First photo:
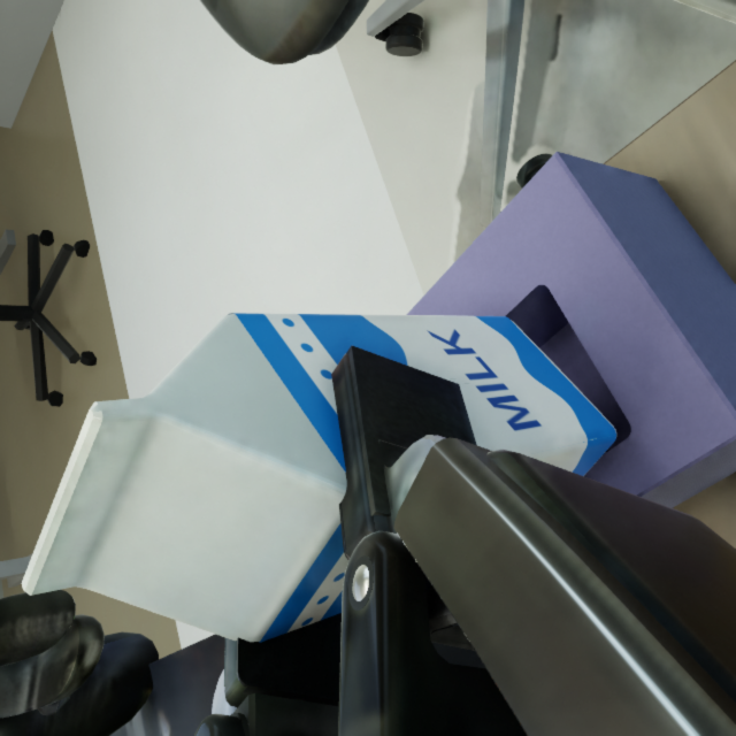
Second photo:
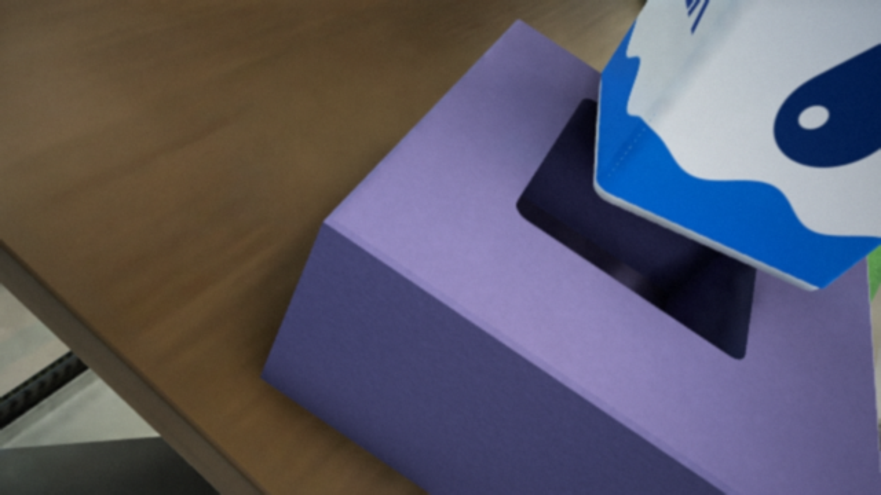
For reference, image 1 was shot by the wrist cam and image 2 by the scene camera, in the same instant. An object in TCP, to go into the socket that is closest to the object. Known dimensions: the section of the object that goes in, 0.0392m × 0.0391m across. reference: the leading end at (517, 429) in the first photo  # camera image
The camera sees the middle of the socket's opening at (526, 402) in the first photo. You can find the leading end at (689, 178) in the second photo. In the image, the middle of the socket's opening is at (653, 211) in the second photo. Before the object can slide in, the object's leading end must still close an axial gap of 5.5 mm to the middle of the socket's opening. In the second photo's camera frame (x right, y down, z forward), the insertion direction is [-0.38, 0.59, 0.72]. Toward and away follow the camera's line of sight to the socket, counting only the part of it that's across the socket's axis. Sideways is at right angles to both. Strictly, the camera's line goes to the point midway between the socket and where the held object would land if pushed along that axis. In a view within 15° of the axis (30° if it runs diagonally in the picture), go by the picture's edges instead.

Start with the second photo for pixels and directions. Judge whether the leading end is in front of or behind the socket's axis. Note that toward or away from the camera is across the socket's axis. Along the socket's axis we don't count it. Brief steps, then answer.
The second photo: leading end at (689, 178), socket at (653, 211)
The first photo: leading end at (517, 429), socket at (526, 402)
Let g be the gap along the axis, d the offset away from the second photo's camera, and s the offset to the right in the second photo
s ≈ 0.5 mm
In the second photo it looks 8.0 mm out along the axis: 0.84 g + 0.53 d = 8.0
In the first photo it looks 6.1 mm across the axis (down is positive): 0.97 d + 0.24 s = 6.1
Solving: g = 5.6 mm, d = 6.2 mm
Answer: Behind

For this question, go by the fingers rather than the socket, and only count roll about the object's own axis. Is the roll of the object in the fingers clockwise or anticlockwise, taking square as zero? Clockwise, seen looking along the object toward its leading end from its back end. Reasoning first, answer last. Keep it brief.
Across its leading end, its midline runs from (591, 132) to (783, 223)
Square in the fingers, that would run from (592, 129) to (785, 227)
So it's rolled about 4° anticlockwise
Answer: Anticlockwise

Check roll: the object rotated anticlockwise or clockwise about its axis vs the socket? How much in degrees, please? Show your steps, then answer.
Across its leading end, its midline runs from (591, 132) to (783, 223)
Matched to the socket, that would run from (595, 121) to (786, 237)
So it's rolled about 13° anticlockwise
Answer: 13 deg anticlockwise

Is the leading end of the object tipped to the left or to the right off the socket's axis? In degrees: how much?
3 deg right

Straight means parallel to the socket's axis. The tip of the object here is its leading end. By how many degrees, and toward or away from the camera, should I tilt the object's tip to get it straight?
2 degrees, away from the camera.

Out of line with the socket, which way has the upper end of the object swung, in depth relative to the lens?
Away from the lens

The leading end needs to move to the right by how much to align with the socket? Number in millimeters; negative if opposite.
-0.5
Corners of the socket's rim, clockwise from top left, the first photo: (438, 378), (543, 280), (637, 432), (509, 518)
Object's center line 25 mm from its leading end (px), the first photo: (448, 441)
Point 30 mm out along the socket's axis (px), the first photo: (438, 410)
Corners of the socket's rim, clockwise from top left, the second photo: (584, 93), (764, 212), (744, 366), (511, 210)
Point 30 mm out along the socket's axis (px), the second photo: (787, 74)
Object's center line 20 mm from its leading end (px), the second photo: (772, 83)
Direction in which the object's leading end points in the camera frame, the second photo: [-0.36, 0.64, 0.68]
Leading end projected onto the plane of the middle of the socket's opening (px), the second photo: (669, 199)
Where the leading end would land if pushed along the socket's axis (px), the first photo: (532, 428)

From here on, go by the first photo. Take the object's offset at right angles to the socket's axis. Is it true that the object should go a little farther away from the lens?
Yes

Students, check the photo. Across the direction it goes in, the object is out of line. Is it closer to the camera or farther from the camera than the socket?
Closer

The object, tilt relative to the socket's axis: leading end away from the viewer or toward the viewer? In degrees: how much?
3 deg away

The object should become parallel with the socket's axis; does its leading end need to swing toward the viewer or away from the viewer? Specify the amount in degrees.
3 deg toward
